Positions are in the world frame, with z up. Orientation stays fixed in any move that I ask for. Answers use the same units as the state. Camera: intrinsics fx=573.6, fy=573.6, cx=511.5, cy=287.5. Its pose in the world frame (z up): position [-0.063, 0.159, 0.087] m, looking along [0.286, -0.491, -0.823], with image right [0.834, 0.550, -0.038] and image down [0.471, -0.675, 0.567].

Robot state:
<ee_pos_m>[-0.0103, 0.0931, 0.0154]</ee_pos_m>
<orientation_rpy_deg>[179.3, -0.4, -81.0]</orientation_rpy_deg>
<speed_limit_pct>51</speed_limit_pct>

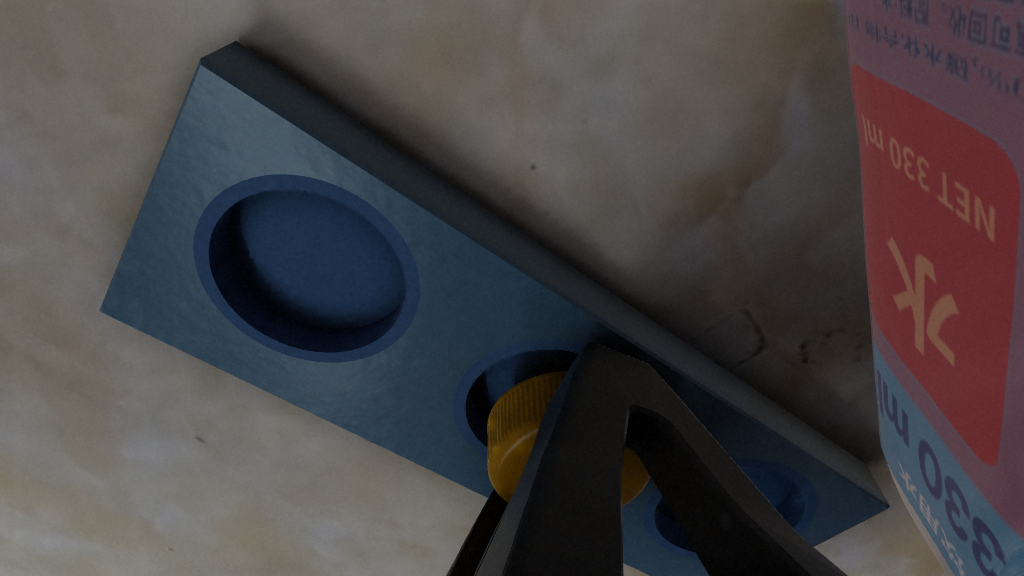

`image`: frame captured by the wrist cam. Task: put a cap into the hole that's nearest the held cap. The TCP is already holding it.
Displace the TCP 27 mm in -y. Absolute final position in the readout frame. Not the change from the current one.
[-0.0103, 0.0661, 0.0154]

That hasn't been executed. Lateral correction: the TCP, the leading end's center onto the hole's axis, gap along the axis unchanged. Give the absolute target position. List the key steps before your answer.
Now at [-0.0103, 0.0931, 0.0154]
Move by [-0.0041, 0.0000, 0.0000]
x: -0.0103 - 0.0041 = -0.0144
y: 0.0931 + 0.0000 = 0.0931
z: 0.0154 + 0.0000 = 0.0154
=> [-0.0144, 0.0931, 0.0154]
